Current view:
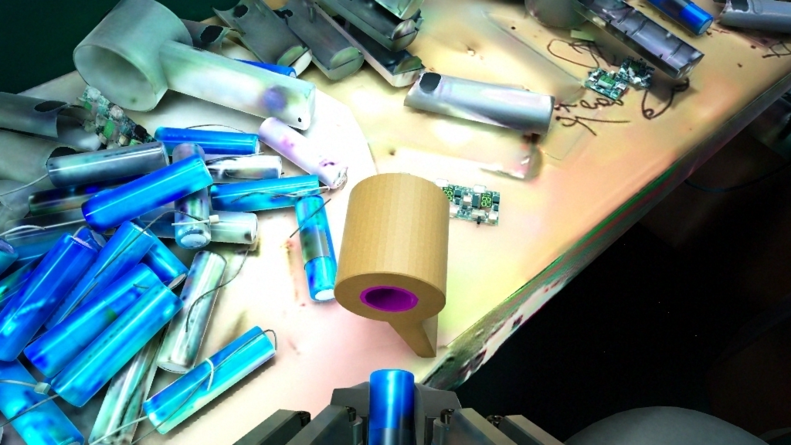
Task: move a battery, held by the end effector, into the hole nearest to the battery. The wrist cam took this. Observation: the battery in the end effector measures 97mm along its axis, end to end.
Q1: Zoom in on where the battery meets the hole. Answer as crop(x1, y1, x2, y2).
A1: crop(300, 235, 510, 445)
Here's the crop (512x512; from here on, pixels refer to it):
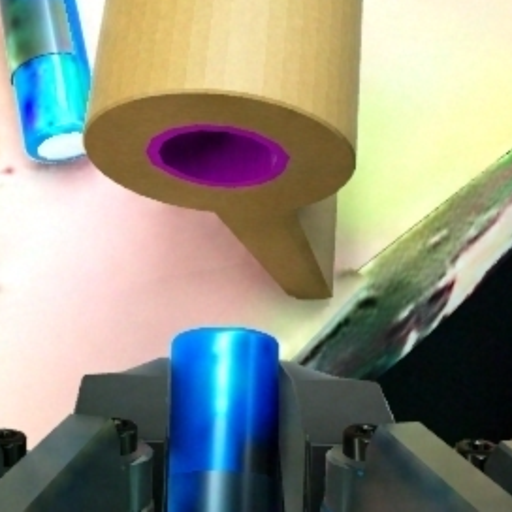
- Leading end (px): [225, 339]
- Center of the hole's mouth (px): [218, 158]
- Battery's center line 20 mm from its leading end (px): [222, 466]
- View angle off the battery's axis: 76°
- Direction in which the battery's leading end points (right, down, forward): [0.02, -0.87, 0.50]
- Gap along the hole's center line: 3.23 cm
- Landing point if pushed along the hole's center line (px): [241, 161]
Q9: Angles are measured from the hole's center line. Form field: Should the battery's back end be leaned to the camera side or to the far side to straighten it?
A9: The back end should be leaned 4° to the camera side.
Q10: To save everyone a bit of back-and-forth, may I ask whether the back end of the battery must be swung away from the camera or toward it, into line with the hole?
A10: Toward
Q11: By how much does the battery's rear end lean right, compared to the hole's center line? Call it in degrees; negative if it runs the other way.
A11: 4
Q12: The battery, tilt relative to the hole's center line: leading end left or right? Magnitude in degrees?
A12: Left, 4°
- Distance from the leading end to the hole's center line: 0.42 cm
